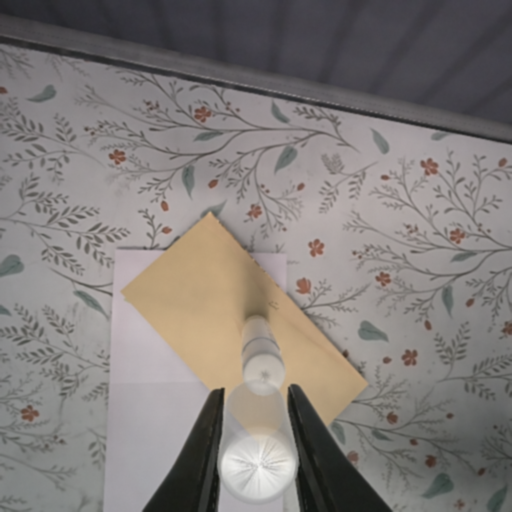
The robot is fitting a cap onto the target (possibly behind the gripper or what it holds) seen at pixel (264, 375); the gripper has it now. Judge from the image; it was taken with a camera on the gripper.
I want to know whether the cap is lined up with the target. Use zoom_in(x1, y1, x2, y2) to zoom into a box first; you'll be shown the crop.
zoom_in(170, 330, 340, 500)
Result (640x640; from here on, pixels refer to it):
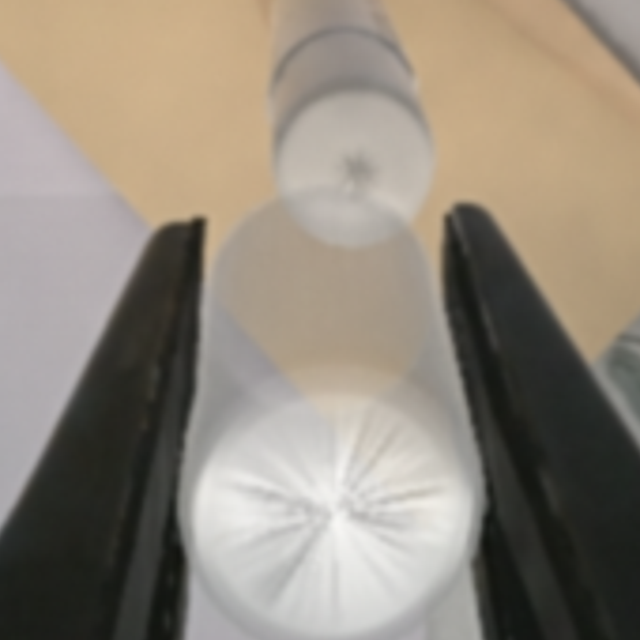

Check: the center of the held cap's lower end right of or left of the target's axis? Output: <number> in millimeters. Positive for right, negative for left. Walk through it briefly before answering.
Leading end at (321, 301), target at (356, 172)
Gap along the axis ≈ 23.8 mm
Pushed straight on, it lands at (313, 194)
Its miss has a component of 45.3 px left
Scale that way ≈ 7.26 px/mm
Offset = 45.3 / 7.26 = 6.2 mm
Answer: -6.2

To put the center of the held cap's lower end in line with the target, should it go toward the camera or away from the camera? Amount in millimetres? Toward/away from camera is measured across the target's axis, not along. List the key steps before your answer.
Leading end at (321, 301), target at (356, 172)
Gap along the axis ≈ 23.8 mm
Pushed straight on, it lands at (313, 194)
Its miss has a component of 15.2 px away from the camera
Scale that way ≈ 7.41 px/mm
Offset = 15.2 / 7.41 = 2.1 mm
Answer: Toward, 2.1 mm

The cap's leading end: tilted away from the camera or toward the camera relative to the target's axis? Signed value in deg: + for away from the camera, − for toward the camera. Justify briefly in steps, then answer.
If it were straight, the cap would be seen about 31° from end-on
It's seen about 34° from end-on
Its rear end leans 34 - 31 = 3° away from the camera, so its leading end points toward the camera
Answer: -3

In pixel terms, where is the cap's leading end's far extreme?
(335, 417)

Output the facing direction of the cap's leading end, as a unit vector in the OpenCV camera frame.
[-0.04, -0.01, 1.00]

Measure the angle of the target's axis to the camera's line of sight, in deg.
25°
